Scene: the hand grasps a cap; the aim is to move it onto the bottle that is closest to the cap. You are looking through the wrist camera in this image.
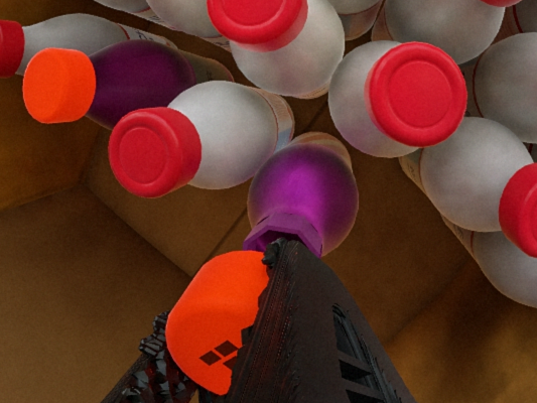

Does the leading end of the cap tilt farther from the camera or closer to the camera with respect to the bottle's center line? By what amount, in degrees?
Closer, 5°
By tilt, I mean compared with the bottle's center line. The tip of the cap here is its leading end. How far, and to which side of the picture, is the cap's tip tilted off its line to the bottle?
2° to the left
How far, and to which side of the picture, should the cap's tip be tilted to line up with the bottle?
2° to the right
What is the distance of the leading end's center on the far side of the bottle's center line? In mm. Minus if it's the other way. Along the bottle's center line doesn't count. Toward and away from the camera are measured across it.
-3
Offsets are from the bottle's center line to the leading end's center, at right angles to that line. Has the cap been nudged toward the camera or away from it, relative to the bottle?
Toward it
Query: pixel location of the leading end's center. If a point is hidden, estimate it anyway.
[256, 309]
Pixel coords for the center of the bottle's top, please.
[279, 262]
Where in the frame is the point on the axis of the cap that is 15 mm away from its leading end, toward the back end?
[235, 359]
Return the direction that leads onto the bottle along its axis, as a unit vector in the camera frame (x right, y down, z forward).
[0.29, -0.21, 0.94]
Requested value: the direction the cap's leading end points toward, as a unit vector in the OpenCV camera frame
[0.28, -0.29, 0.91]
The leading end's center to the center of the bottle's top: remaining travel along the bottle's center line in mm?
29 mm
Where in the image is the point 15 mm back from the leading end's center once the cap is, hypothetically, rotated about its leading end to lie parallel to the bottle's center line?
[235, 354]
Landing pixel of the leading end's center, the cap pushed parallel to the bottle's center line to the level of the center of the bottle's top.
[280, 253]
